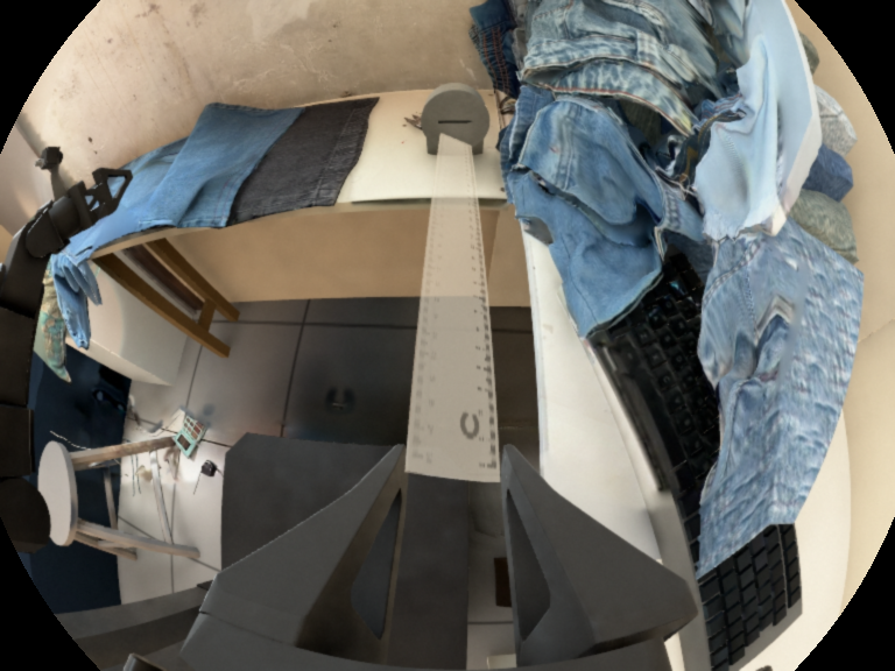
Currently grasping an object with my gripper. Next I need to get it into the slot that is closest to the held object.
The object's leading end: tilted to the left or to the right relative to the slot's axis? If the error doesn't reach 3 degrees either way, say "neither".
neither
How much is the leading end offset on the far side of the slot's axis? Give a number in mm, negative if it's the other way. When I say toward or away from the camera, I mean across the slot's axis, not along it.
19
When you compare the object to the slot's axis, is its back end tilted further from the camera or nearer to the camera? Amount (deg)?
1 degree nearer
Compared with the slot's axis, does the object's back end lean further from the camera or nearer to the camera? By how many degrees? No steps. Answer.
1 degree nearer
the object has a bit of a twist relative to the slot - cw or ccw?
cw
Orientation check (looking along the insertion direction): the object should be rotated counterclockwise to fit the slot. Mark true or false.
True
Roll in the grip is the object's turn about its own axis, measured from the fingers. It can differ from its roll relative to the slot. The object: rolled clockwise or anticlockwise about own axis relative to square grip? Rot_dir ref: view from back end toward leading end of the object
clockwise
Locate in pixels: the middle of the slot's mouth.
(455, 121)
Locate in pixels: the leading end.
(455, 139)
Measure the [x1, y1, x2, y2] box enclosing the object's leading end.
[440, 133, 471, 145]
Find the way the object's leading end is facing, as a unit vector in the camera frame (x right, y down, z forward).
[0.02, -0.78, 0.62]
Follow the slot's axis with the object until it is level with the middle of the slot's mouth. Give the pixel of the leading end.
(455, 138)
